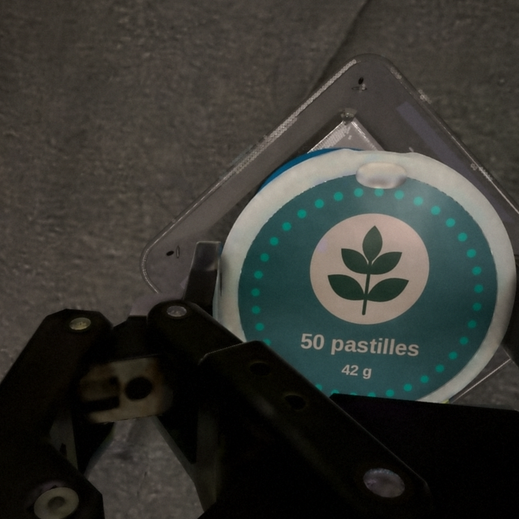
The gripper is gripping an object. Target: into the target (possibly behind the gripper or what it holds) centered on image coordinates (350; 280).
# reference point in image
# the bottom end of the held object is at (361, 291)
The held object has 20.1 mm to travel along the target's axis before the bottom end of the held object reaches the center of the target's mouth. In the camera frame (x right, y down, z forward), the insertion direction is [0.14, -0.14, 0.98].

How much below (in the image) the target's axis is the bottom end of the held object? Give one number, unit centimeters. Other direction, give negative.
-0.14
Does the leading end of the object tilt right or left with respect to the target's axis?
left
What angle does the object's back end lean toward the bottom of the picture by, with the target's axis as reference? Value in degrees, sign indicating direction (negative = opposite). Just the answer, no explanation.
8
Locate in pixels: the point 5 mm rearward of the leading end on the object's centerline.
(365, 299)
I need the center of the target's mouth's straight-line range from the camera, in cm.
17.9 cm
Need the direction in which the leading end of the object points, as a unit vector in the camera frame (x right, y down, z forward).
[0.06, -0.28, 0.96]
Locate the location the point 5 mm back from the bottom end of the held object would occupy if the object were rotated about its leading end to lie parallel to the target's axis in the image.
(363, 296)
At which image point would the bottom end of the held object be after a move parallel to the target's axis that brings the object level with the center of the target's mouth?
(355, 276)
